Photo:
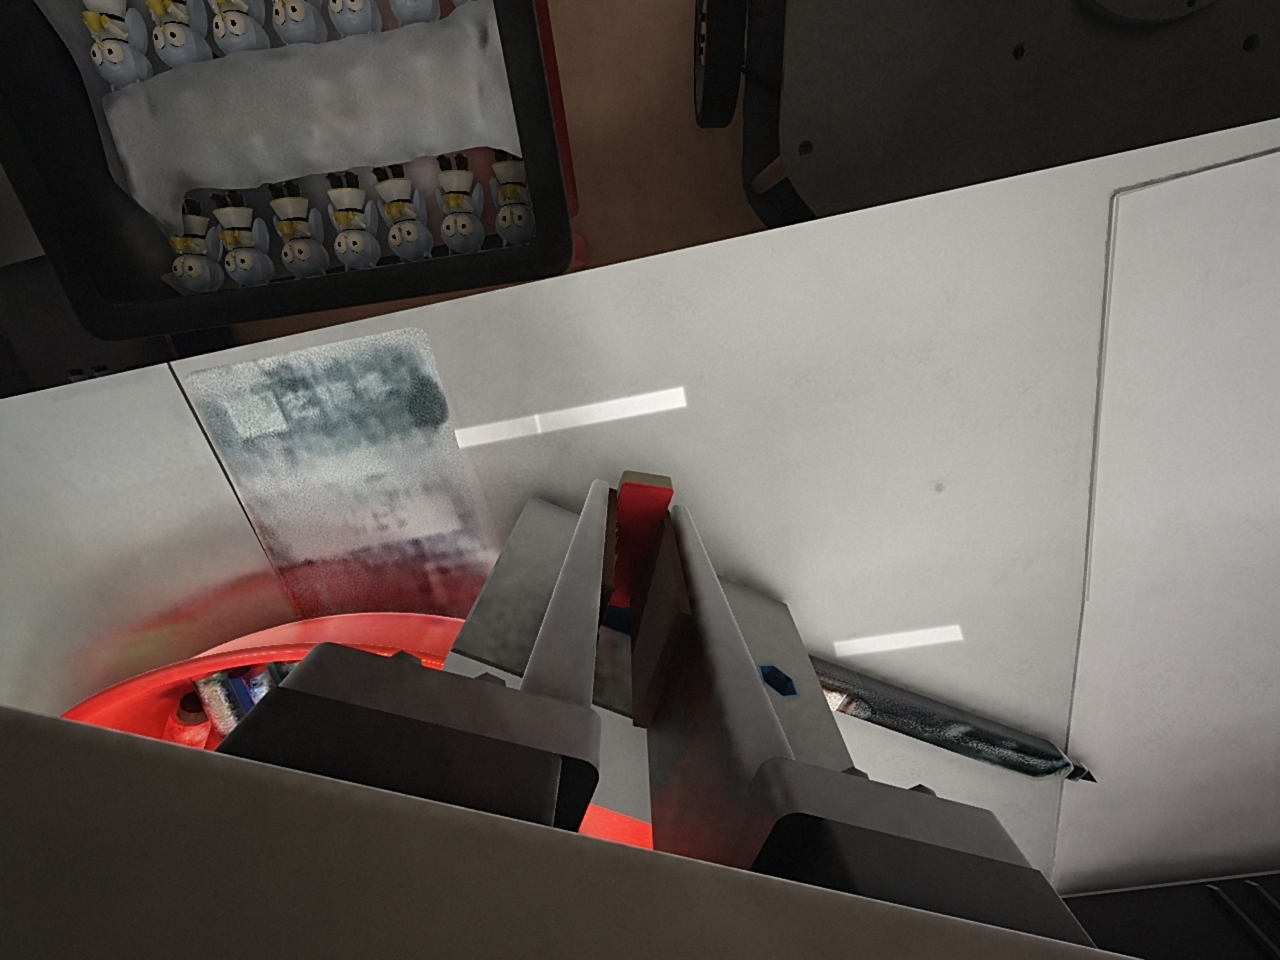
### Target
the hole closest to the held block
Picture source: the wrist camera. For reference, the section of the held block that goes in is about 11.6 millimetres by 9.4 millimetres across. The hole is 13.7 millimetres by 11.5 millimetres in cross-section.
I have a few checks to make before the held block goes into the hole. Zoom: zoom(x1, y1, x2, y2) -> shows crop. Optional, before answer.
zoom(520, 440, 760, 680)
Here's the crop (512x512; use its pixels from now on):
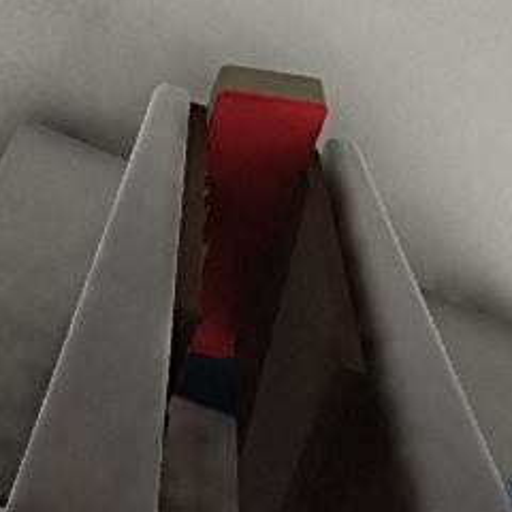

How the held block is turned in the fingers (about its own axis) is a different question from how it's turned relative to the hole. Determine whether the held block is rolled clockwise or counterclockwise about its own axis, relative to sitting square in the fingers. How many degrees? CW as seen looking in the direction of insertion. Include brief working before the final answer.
Across its leading end, its midline runs from (138, 319) to (226, 343)
Square in the fingers, that would run from (138, 319) to (226, 343)
So it's rolled about 0°
Answer: 0 deg

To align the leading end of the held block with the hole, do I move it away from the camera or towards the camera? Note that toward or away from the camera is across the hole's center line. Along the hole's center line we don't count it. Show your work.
Leading end at (182, 331), hole at (204, 373)
Gap along the axis ≈ 2.5 mm
Pushed straight in, it lands at (174, 347)
Its miss has a component of 8.5 px away from the camera
Scale that way ≈ 4.65 px/mm
Offset = 8.5 / 4.65 = 1.8 mm
Answer: towards

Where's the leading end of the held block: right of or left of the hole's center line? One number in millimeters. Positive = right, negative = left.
-4.6

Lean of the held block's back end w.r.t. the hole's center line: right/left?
left

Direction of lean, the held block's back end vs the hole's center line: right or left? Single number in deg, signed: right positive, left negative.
-7
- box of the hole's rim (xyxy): [146, 325, 256, 424]
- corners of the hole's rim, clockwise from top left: (156, 325), (256, 365), (255, 424), (146, 381)
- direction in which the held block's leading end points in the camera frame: [-0.31, 0.89, 0.32]
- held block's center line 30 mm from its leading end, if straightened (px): (291, 124)
